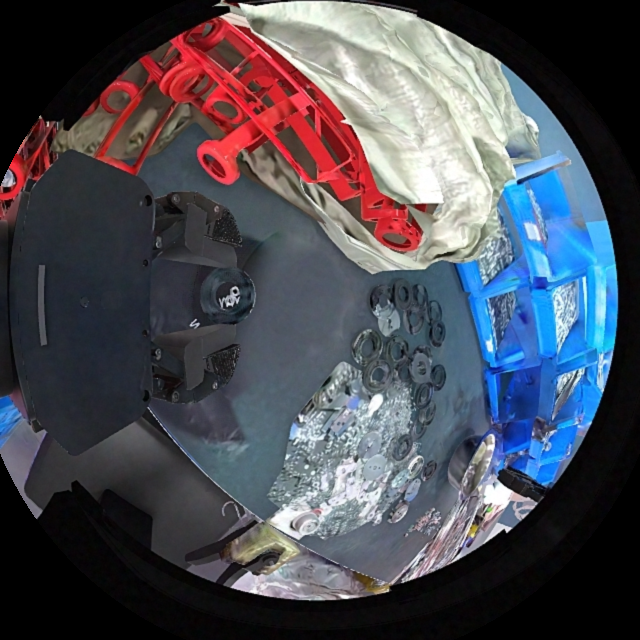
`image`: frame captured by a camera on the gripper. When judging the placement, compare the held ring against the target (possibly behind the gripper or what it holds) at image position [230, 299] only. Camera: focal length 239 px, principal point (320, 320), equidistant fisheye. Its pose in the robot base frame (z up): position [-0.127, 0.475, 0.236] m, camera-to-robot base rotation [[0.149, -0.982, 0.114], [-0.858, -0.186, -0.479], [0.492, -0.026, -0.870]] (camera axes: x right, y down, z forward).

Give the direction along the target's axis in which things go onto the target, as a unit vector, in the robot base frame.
[0.00, 0.00, -1.00]

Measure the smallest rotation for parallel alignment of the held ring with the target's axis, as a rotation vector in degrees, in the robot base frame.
[25, 11, 0]

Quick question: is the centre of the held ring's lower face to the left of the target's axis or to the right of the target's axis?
left

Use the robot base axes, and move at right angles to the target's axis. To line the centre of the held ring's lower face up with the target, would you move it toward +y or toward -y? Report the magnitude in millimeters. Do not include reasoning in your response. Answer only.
5.3 mm -y

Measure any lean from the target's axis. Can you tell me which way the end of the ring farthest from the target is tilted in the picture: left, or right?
Left

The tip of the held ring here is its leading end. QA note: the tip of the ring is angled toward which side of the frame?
Right

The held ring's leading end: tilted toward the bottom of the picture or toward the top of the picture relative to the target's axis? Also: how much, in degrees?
6.3° up

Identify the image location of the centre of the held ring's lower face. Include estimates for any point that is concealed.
(228, 295)

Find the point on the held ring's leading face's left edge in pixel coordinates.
(202, 294)

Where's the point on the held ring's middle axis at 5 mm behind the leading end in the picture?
(226, 295)

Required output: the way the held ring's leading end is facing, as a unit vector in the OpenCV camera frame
[-0.04, -0.08, 1.00]

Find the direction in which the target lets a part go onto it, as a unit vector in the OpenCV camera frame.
[-0.49, 0.03, 0.87]

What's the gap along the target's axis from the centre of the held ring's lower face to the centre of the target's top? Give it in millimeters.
Unclear when looking along the axis: roughly 8 to 31 mm. A side view would help.

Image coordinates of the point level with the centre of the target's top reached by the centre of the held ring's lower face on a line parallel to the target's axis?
(224, 299)

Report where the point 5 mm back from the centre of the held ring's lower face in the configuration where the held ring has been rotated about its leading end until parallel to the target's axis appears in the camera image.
(229, 295)
